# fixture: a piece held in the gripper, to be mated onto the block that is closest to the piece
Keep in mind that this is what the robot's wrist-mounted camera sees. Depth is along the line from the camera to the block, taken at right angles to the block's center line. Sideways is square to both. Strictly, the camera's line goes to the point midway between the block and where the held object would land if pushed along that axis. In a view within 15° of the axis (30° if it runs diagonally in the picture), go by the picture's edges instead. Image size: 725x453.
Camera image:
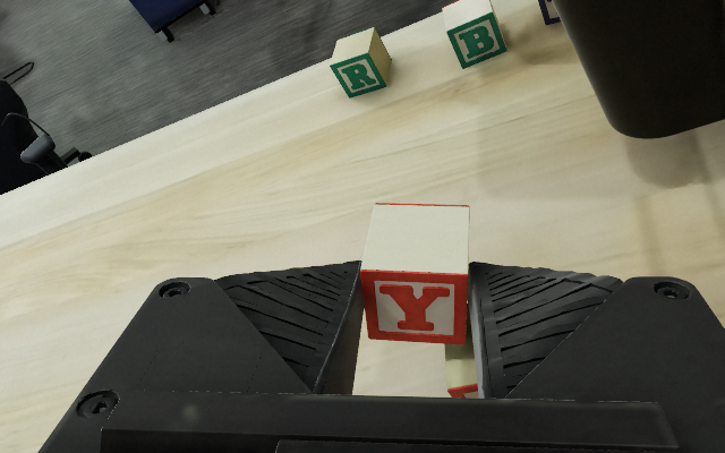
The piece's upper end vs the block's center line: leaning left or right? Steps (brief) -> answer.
Bottom at (420, 305)
20 mm back along its center line: (418, 259)
If it were straight, that would be at (394, 269)
The difference has a component of 25.6 px right
At about 3.38 px/mm, that's 25.6 / 3.38 = 7.6 mm
Its upper end leans asin(7.6 / 20) = 22° that way, so its bottom points left
So: right
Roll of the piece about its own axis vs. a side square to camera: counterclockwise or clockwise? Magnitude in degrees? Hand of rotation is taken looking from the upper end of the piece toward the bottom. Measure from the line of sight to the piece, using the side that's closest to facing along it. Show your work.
Across its bottom, its midline runs from (374, 302) to (466, 307)
Square to the camera, that would run from (374, 306) to (466, 303)
So it's rolled about 6° clockwise
So: clockwise, 6°
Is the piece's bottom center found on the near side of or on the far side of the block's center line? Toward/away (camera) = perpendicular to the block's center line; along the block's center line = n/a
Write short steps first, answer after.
Bottom at (420, 305), block at (488, 338)
Gap along the axis ≈ 13.0 mm
Pushed straight on, it lands at (435, 326)
Its miss has a component of 39.7 px to the far side
Scale that way ≈ 2.57 px/mm
Offset = 39.7 / 2.57 = 15.4 mm
So: far side
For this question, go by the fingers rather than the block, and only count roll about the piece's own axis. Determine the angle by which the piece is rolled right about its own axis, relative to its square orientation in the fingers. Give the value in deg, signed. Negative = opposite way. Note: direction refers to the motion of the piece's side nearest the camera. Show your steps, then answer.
Across its bottom, its midline runs from (374, 302) to (466, 307)
Square in the fingers, that would run from (374, 305) to (466, 304)
So it's rolled about 4° left
So: -4
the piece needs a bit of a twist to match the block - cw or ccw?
ccw
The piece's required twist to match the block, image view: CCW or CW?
CCW
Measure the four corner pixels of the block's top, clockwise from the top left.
(441, 308), (528, 288), (543, 373), (446, 391)
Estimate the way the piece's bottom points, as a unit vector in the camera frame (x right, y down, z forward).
[0.08, 0.76, 0.65]
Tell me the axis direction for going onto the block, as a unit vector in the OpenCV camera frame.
[0.44, 0.62, 0.65]
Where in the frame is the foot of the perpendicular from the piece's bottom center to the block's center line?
(474, 316)
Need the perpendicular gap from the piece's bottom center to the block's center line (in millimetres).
19.5 mm
